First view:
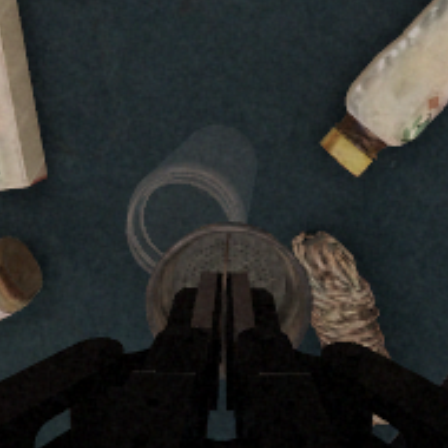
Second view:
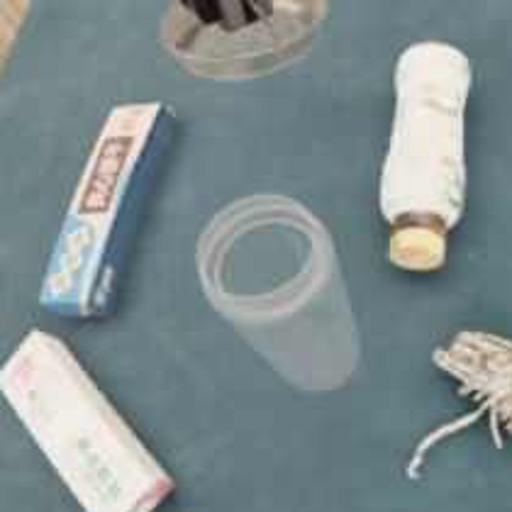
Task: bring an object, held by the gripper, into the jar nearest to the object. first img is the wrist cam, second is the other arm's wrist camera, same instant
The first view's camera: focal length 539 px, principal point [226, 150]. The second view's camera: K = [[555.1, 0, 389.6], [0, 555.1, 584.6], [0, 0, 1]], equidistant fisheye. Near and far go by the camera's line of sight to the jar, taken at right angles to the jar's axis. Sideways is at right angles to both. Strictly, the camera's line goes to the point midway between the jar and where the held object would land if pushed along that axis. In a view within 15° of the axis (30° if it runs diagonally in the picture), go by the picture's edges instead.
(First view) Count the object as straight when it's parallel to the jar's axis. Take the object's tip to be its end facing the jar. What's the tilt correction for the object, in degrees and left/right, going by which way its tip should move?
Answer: 5° right
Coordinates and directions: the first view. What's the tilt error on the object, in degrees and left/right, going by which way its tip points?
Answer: 5° left
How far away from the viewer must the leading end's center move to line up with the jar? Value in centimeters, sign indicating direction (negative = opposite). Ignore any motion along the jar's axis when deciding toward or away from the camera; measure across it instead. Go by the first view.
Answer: 2.76
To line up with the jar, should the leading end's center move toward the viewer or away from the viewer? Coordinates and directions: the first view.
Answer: Away
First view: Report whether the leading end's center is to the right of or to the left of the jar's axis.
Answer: Right
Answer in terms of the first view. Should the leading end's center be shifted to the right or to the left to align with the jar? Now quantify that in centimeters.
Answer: Left, 2.64 cm
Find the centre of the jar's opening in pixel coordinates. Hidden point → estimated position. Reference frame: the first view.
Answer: [179, 233]
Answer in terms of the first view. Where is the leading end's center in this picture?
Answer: [228, 284]
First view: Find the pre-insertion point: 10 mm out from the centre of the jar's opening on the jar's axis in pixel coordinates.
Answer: [176, 239]
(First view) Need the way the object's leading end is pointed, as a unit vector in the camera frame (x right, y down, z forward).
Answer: [0.00, -0.20, 0.98]
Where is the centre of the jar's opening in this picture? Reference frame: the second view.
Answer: [255, 244]
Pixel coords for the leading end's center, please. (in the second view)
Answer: [249, 42]
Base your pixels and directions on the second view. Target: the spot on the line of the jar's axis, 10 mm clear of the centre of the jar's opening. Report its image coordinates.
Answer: [249, 235]
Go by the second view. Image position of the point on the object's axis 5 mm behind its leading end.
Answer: [247, 32]
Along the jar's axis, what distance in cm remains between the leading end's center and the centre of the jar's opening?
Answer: 9.77 cm
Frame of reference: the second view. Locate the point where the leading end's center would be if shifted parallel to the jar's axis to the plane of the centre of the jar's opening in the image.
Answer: [299, 183]
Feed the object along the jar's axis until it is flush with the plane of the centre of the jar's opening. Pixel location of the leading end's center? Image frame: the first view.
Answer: [245, 204]
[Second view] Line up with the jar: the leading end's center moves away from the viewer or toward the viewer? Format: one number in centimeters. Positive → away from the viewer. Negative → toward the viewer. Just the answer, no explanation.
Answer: -2.30
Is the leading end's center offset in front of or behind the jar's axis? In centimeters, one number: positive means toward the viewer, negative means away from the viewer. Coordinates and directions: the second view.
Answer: -2.30
